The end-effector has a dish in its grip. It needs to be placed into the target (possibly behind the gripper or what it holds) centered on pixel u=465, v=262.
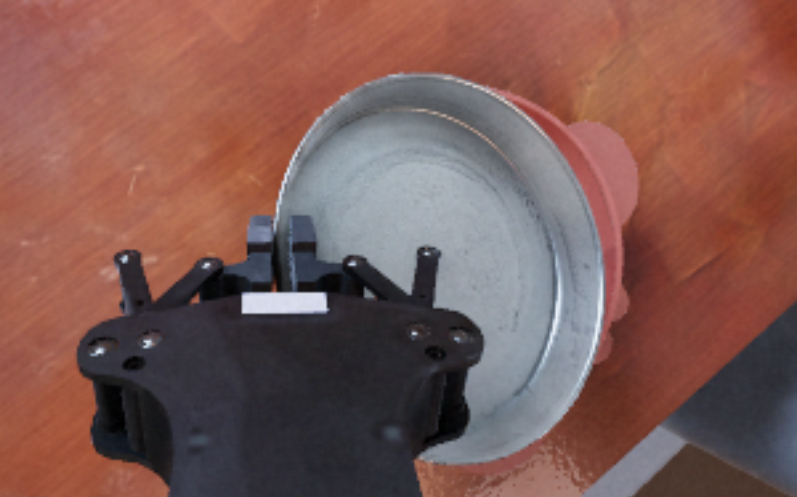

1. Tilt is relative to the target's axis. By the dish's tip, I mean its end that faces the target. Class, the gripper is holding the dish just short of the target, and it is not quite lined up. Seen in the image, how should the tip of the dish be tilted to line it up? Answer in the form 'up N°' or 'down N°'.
up 17°

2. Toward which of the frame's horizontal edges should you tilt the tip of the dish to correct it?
Toward the top edge

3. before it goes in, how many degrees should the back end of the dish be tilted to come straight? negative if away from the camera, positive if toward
+8°

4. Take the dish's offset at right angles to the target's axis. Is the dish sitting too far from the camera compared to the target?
No

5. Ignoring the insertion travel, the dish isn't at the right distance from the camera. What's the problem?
It's too close to the camera.
